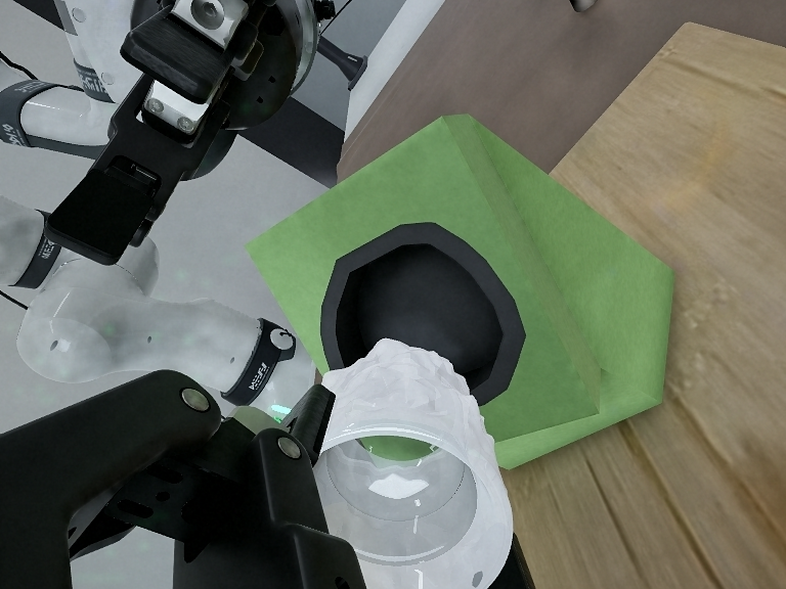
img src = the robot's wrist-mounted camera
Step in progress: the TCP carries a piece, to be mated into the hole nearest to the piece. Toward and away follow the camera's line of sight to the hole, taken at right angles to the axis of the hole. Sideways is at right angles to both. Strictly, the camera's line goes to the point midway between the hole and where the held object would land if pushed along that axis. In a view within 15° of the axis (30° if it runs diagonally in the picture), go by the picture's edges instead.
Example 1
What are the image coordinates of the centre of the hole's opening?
(409, 331)
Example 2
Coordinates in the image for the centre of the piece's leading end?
(392, 410)
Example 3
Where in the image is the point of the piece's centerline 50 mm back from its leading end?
(380, 512)
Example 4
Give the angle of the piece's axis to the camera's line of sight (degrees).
30°
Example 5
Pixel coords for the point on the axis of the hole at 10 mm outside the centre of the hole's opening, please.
(399, 343)
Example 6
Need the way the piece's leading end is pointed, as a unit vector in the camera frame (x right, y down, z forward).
[0.06, -0.29, 0.95]
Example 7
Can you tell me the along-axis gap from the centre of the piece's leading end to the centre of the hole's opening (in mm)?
7.8 mm
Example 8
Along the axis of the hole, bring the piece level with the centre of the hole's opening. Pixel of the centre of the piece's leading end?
(400, 399)
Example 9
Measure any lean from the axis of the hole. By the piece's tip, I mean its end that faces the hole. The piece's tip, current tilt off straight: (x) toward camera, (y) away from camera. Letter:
y
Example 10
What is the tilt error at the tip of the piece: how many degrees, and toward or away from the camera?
12° away from the camera
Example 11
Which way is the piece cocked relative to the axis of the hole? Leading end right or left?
left
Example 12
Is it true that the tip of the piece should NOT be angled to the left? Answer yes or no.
yes
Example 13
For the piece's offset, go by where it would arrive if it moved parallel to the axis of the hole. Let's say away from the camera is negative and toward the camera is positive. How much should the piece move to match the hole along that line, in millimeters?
+25.0 mm
